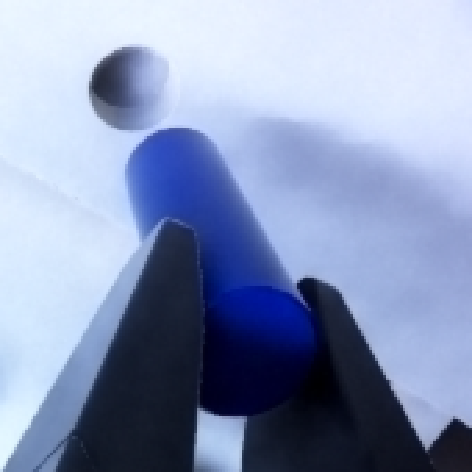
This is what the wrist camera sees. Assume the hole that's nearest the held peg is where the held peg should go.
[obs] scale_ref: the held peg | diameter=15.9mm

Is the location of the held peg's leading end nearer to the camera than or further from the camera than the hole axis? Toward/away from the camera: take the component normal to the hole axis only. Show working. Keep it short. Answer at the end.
Leading end at (174, 173), hole at (134, 89)
Gap along the axis ≈ 31.2 mm
Pushed straight in, it lands at (150, 108)
Its miss has a component of 22.9 px further from the camera
Scale that way ≈ 5.0 px/mm
Offset = 22.9 / 5.0 = 4.6 mm
Answer: further
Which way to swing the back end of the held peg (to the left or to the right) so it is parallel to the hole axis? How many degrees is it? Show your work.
Leading end at (174, 173)
30 mm back along its center line: (212, 267)
If it were straight, that would be at (209, 269)
The difference has a component of 3.5 px to the right
At about 8.03 px/mm, that's 3.5 / 8.03 = 0.4 mm
Its back end leans asin(0.4 / 30) = 1° that way, so its leading end points to the left
Answer: 1° left
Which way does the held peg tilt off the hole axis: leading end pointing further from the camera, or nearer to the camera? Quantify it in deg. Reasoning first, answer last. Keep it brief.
If it were straight, the held peg would be seen about 25° from end-on
It's seen about 25° from end-on
Its back end leans 25 - 25 = 0°
Answer: 0°
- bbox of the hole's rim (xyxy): [89, 46, 179, 131]
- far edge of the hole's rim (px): (148, 129)
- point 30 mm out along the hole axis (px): (154, 149)
